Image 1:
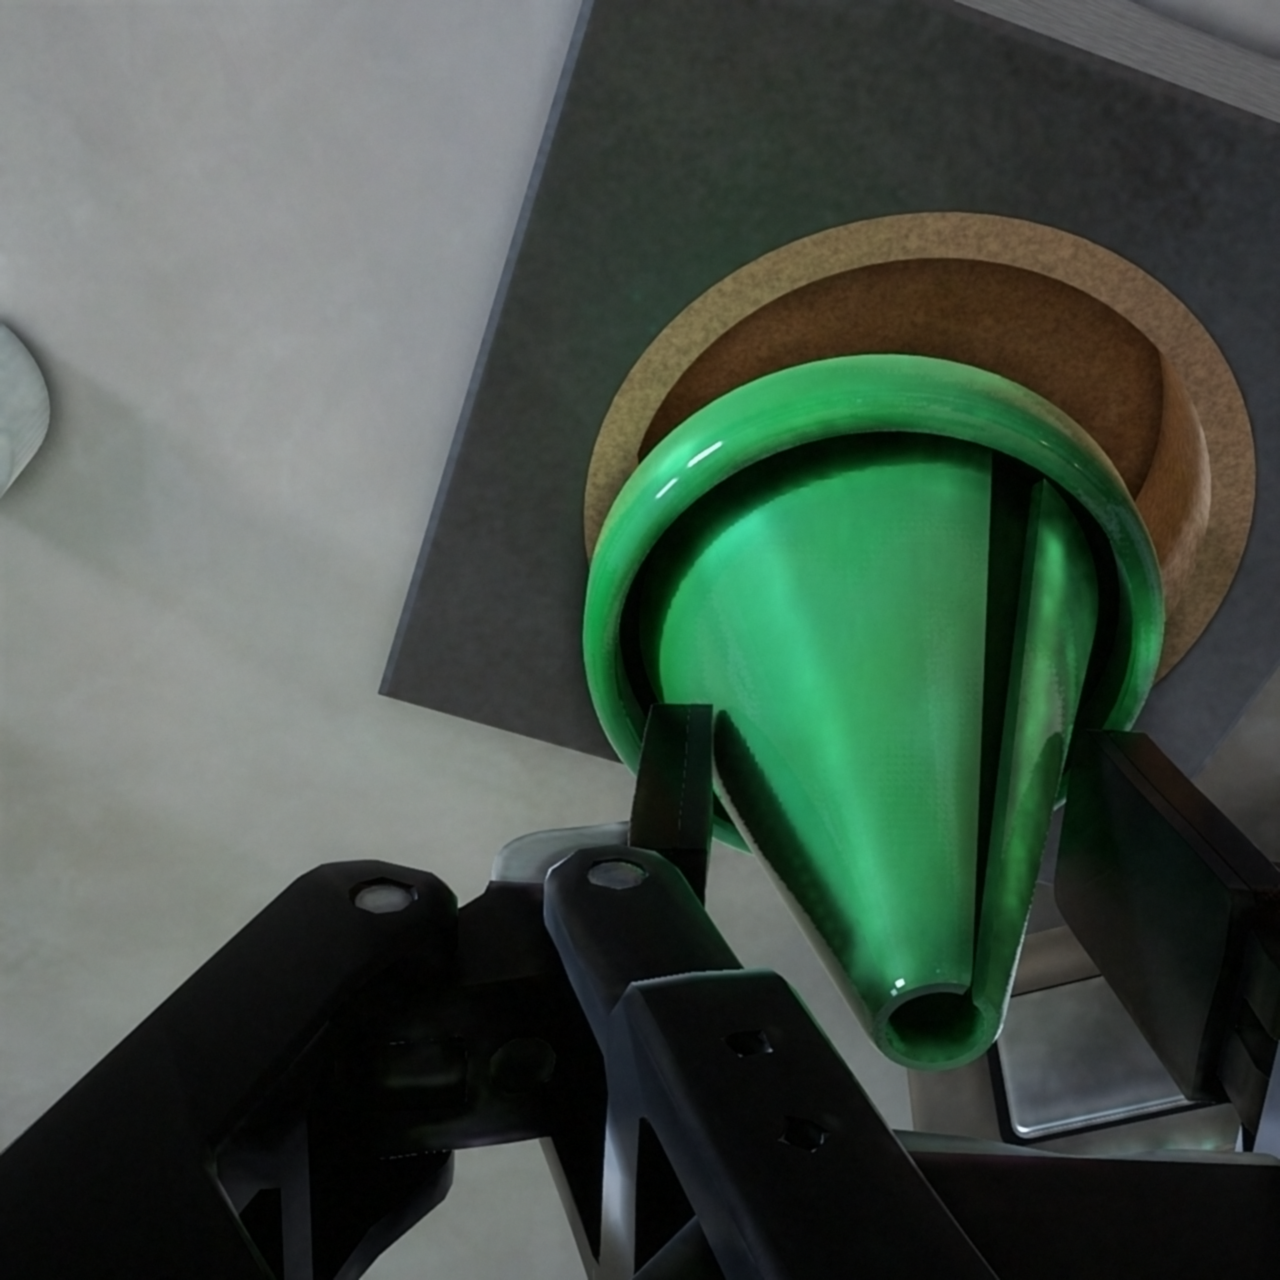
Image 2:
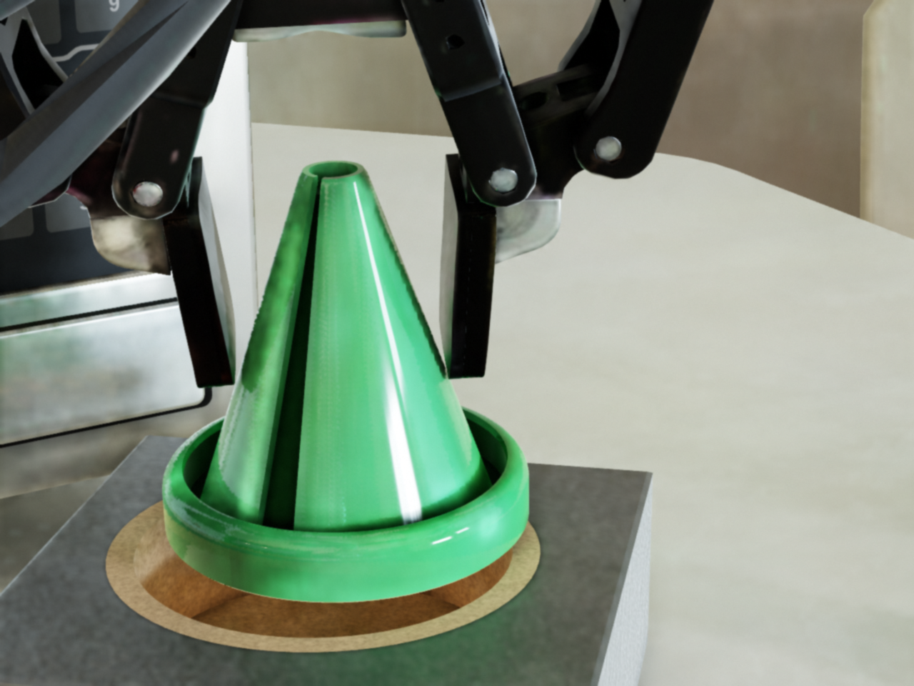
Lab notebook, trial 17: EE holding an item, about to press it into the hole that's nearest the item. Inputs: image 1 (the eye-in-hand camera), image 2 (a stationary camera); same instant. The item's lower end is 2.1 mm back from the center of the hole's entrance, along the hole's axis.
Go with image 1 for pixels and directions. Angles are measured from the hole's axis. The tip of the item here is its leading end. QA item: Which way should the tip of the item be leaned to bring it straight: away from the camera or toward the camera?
The tip should be leaned 2° toward the camera.
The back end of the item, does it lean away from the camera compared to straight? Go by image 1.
No
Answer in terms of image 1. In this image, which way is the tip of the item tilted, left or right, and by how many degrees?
Left, 2 degrees
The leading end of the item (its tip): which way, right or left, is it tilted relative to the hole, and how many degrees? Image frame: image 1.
Left, 2°
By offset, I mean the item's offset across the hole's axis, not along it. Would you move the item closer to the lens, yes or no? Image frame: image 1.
Yes
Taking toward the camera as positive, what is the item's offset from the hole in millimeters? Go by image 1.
-9 mm
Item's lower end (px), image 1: [863, 612]
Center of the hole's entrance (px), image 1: [912, 532]
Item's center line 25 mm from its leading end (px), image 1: [884, 731]
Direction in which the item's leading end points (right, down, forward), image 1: [0.03, -0.55, 0.84]
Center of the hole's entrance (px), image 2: [324, 548]
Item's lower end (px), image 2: [347, 513]
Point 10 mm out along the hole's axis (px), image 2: [322, 499]
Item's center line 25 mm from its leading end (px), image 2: [342, 394]
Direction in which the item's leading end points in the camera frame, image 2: [0.02, 0.93, 0.38]
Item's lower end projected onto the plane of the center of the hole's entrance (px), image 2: [348, 523]
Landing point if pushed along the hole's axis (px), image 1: [862, 603]
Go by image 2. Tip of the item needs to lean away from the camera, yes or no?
No
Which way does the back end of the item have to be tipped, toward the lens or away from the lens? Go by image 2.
Away from the lens
